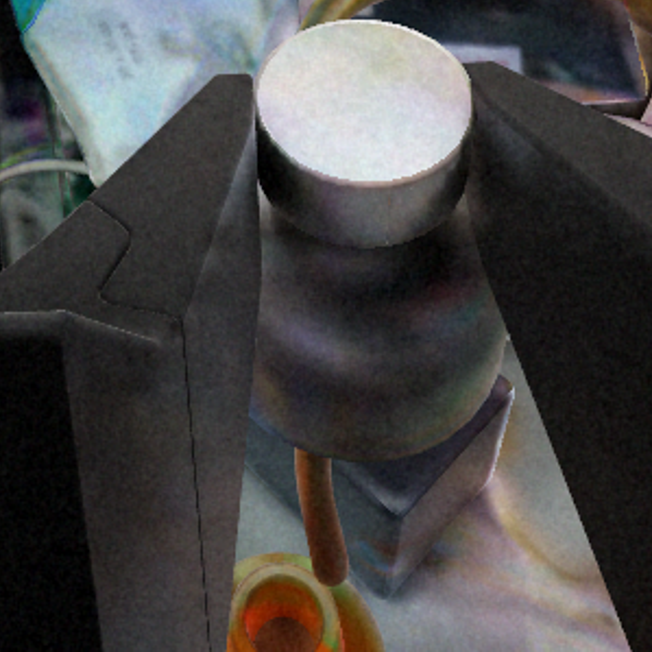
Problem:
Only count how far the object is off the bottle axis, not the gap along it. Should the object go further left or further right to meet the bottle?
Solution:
left
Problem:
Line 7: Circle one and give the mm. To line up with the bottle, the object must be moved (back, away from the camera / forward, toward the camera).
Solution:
Forward, toward the camera, 3.7 mm
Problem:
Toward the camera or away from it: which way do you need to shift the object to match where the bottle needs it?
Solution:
Toward
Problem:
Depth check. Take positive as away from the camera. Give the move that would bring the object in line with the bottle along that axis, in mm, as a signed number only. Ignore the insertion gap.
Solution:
-3.7
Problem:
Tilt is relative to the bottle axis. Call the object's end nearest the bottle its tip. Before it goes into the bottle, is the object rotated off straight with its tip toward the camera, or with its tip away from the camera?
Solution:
It's rotated with its tip away from the camera.
